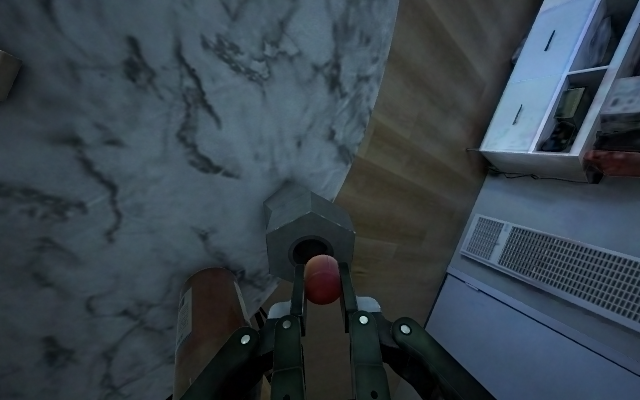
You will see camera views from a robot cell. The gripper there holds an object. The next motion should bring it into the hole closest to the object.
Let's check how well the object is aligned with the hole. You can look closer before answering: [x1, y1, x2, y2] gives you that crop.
[270, 220, 370, 320]
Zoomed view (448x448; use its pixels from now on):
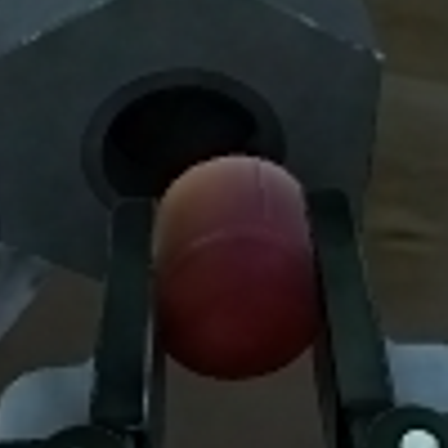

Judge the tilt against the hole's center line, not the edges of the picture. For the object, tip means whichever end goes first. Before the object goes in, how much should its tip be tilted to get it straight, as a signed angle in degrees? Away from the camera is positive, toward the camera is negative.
-9°

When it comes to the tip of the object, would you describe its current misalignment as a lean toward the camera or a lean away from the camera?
Away
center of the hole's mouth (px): (183, 154)
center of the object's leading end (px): (233, 226)
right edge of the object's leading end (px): (313, 220)
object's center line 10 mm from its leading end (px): (237, 267)
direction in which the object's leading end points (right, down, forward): [-0.05, -0.28, 0.96]
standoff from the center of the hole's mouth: 18.7 mm
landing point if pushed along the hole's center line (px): (225, 148)
